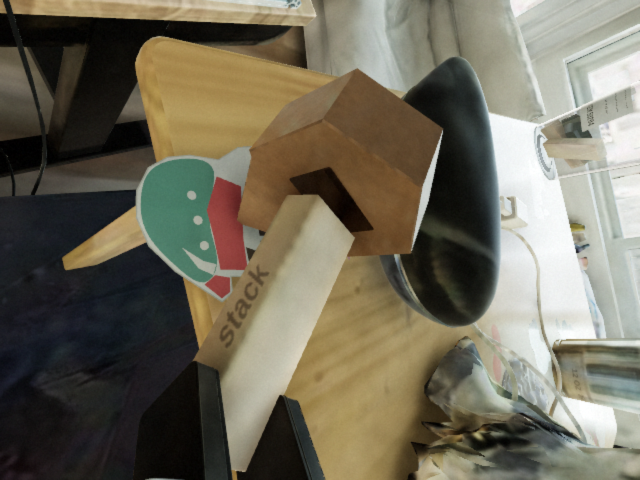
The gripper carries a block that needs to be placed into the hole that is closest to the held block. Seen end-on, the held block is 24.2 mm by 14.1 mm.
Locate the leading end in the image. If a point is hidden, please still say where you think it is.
(322, 216)

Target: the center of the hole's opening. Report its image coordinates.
(331, 204)

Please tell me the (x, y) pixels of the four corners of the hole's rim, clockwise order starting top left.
(288, 178), (330, 166), (374, 229), (333, 234)

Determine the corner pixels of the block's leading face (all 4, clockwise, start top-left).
(286, 194), (318, 193), (355, 238), (325, 235)

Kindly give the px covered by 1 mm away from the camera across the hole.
1.8

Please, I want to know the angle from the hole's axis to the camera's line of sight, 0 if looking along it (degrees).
53 degrees

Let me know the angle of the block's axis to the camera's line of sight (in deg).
65 degrees

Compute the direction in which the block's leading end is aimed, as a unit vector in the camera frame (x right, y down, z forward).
[0.42, -0.84, 0.36]

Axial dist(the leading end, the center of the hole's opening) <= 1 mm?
no

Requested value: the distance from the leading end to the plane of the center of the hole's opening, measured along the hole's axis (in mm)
5 mm

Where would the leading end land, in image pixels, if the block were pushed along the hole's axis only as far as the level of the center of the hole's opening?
(327, 206)

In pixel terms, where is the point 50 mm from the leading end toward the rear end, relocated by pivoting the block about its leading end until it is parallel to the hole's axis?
(246, 355)

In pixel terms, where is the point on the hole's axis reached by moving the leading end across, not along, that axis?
(326, 215)

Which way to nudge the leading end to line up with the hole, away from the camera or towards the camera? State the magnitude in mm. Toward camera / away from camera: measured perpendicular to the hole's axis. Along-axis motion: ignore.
towards, 2 mm

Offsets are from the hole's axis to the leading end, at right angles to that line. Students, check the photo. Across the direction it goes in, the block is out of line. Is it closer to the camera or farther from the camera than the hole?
Farther

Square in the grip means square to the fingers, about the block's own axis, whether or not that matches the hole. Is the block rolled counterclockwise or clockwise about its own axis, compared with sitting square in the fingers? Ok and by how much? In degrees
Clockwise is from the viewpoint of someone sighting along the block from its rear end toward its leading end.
clockwise, 9 degrees

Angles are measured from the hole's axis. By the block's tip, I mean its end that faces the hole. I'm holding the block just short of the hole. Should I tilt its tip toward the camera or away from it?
Away from the camera.

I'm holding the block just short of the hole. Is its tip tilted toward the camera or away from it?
Toward the camera.

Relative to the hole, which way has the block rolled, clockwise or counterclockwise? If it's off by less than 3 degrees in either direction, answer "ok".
clockwise

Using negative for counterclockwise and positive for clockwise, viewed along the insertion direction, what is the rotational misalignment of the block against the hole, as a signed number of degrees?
+6°

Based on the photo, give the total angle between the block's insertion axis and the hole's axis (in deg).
10 degrees
